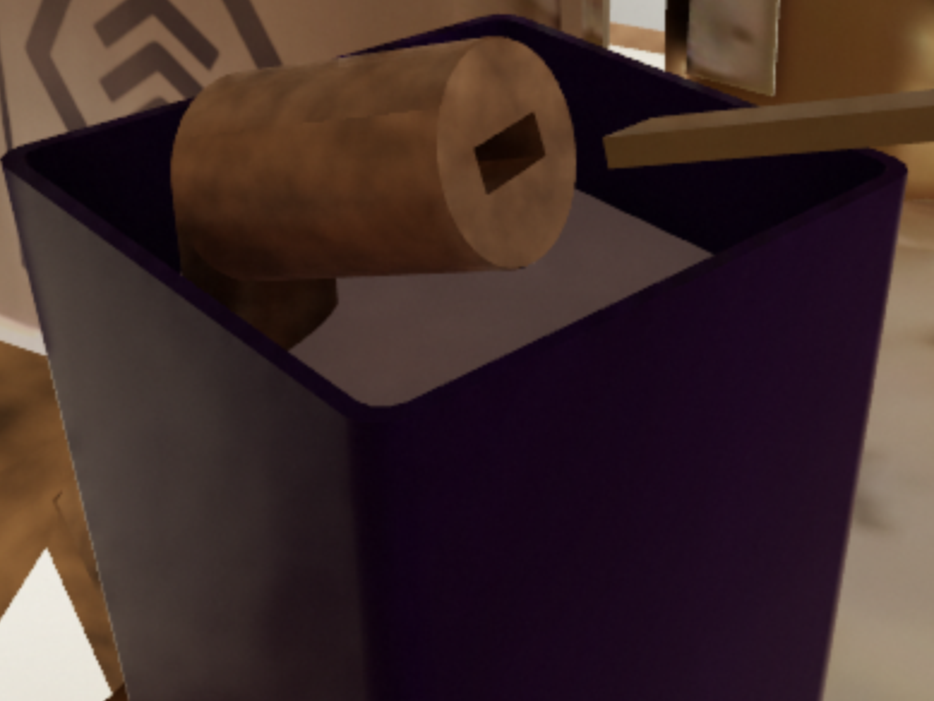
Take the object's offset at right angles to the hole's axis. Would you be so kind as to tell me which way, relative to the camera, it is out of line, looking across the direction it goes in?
Away from the camera
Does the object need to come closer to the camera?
Yes.
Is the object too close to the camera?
No.
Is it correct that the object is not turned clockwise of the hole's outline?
No
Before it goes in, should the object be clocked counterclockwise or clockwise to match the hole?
counterclockwise
